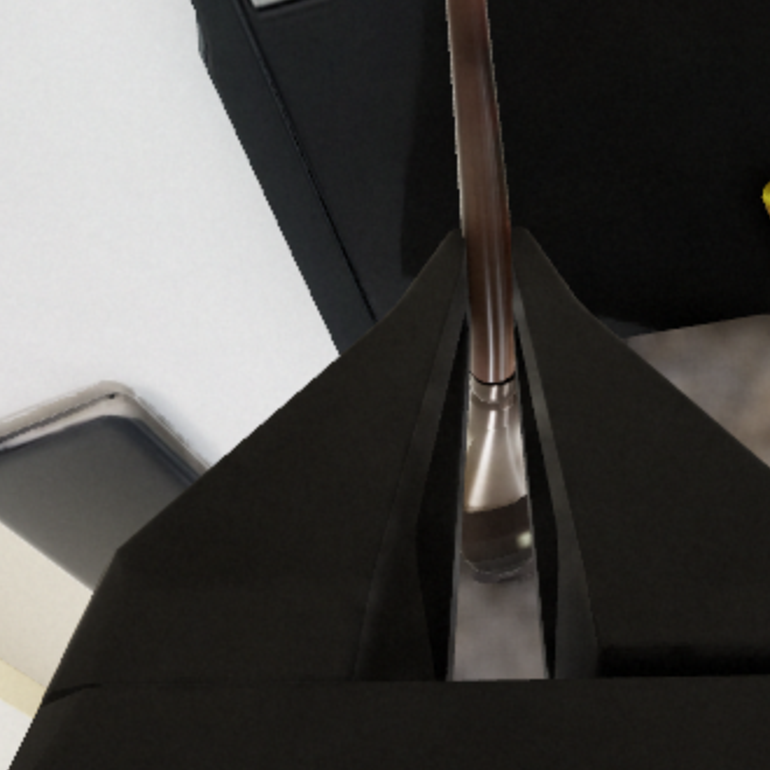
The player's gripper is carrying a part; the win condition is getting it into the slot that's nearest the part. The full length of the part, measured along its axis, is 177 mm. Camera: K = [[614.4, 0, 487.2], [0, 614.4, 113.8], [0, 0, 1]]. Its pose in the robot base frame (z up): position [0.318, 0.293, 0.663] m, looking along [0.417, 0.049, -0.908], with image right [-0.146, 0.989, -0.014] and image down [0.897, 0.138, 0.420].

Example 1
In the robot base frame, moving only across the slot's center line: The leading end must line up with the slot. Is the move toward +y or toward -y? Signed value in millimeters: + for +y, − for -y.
1.5

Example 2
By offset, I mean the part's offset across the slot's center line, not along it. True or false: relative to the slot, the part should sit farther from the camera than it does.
True

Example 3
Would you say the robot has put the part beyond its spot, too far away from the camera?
No

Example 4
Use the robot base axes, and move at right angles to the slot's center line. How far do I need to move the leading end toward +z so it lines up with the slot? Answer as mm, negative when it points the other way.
-3.7

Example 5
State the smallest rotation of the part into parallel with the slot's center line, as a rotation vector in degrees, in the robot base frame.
[0, -1, -2]

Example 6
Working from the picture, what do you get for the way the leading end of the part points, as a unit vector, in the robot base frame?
[0.98, 0.20, -0.01]
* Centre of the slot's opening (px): (514, 565)
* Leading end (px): (508, 570)
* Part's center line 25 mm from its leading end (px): (504, 507)
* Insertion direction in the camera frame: [0.03, 0.91, 0.42]
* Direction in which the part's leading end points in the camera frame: [0.05, 0.90, 0.43]
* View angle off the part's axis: 27.9°
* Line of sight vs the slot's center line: 28.9°
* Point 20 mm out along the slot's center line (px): (513, 515)
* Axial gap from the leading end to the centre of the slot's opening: 4.4 mm
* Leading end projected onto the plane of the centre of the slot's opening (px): (508, 581)
